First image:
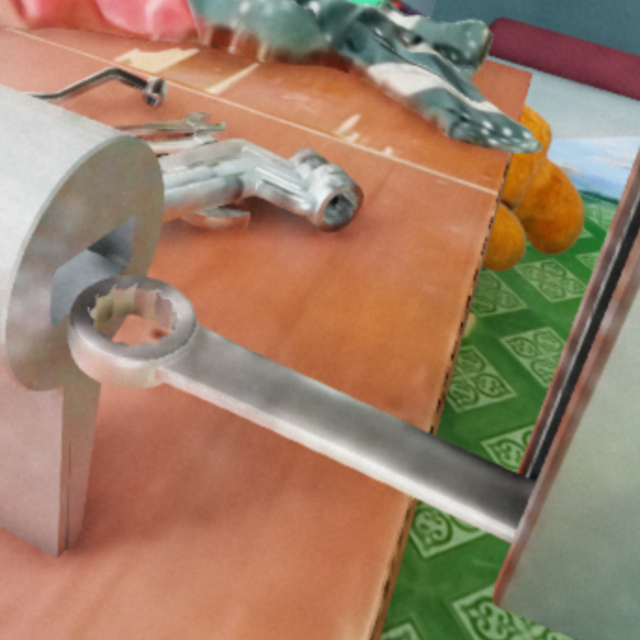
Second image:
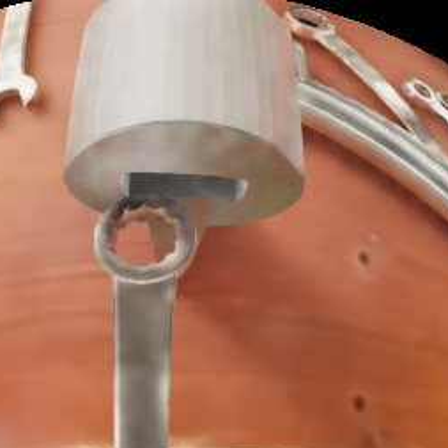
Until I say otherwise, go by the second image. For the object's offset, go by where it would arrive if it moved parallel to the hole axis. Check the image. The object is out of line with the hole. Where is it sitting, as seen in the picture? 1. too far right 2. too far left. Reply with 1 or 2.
2

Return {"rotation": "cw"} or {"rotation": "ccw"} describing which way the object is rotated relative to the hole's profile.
{"rotation": "ccw"}

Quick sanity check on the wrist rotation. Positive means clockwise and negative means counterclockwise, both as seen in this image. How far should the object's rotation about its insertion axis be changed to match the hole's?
6°

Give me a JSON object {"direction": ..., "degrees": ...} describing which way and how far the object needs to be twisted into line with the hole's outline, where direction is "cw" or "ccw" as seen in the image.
{"direction": "cw", "degrees": 6}

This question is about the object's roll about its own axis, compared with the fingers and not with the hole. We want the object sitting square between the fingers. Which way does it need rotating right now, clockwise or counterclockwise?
It needs rotating clockwise, by 7°.

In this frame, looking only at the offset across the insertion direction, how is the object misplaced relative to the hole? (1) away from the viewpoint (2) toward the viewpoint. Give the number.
1

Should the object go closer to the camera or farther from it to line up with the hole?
Closer

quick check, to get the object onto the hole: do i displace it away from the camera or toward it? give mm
toward the camera, 2.4 mm
